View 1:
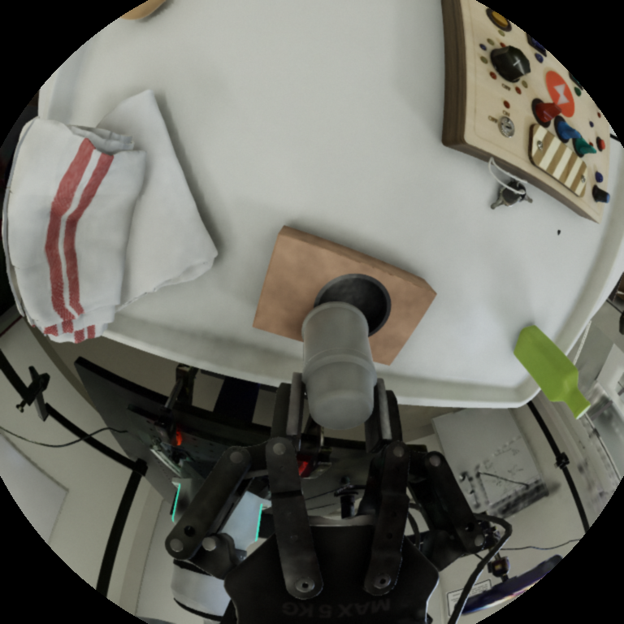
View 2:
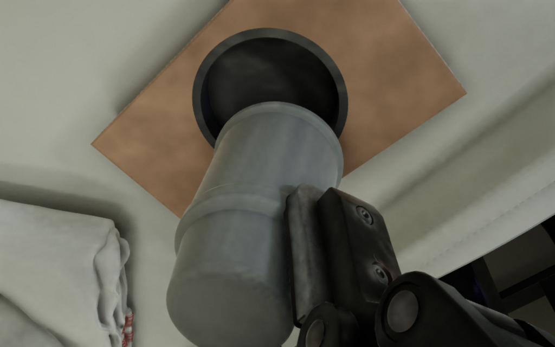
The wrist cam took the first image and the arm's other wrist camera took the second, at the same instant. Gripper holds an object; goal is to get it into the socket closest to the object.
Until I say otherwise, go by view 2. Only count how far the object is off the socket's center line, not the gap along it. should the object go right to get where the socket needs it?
no
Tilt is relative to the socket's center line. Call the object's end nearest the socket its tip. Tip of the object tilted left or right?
Right
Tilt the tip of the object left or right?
Left
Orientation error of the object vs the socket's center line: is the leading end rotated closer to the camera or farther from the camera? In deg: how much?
Farther, 0.6°
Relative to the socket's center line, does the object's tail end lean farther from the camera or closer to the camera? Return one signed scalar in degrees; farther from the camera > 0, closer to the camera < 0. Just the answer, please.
-0.6
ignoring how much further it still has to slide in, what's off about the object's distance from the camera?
it's too far
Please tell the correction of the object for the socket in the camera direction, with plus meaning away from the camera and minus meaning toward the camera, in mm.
-15.1 mm
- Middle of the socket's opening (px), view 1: (353, 310)
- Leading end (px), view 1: (335, 330)
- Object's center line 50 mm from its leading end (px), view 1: (339, 382)
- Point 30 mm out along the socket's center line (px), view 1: (359, 336)
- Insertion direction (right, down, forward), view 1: [0.02, -0.52, 0.85]
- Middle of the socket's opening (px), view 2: (269, 107)
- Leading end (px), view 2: (278, 161)
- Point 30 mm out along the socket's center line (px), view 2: (257, 149)
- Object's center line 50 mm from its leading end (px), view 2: (248, 255)
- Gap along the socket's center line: 8.9 mm
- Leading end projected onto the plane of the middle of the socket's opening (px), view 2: (280, 148)
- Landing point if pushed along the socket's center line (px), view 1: (334, 323)
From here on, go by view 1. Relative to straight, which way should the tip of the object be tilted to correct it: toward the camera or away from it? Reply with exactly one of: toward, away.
toward
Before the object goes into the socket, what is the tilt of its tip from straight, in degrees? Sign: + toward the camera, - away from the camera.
-3.7°
